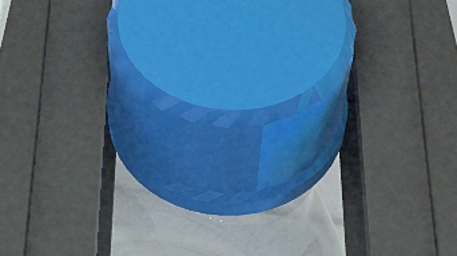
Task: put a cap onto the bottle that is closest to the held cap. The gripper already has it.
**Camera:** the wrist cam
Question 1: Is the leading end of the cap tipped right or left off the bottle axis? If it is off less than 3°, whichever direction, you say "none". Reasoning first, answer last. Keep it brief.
Leading end at (227, 112)
20 mm back along its center line: (232, 21)
If it were straight, that would be at (251, 24)
The difference has a component of 19.8 px left
At about 8.07 px/mm, that's 19.8 / 8.07 = 2.5 mm
Its top leans asin(2.5 / 20) = 7° that way, so its leading end points right
So: right
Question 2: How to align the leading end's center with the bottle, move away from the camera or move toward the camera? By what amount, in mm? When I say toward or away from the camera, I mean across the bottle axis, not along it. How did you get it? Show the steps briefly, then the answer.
Leading end at (227, 112), bottle at (234, 139)
Gap along the axis ≈ 4.3 mm
Pushed straight on, it lands at (223, 129)
Its miss has a component of 7.1 px away from the camera
Scale that way ≈ 5.91 px/mm
Offset = 7.1 / 5.91 = 1.2 mm
So: toward, 1.2 mm
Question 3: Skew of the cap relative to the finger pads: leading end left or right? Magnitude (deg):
0°
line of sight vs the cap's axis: 34°
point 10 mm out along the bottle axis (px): (245, 100)
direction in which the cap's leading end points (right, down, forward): [-0.06, 0.59, 0.80]
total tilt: 7°
